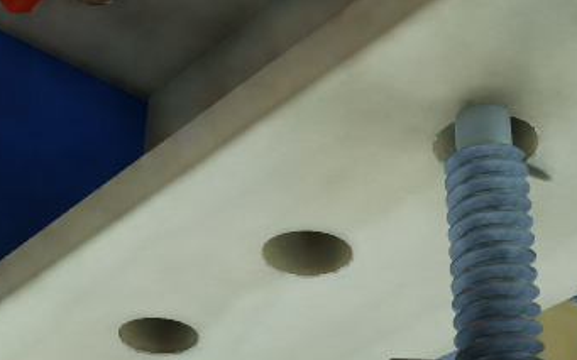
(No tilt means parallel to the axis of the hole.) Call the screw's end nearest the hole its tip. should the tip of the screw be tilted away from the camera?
yes
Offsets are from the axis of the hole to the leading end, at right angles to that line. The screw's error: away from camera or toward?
Toward the camera.
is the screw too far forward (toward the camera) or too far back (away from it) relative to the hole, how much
too far forward, 9.2 mm
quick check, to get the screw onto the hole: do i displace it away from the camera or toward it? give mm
away from the camera, 9.2 mm
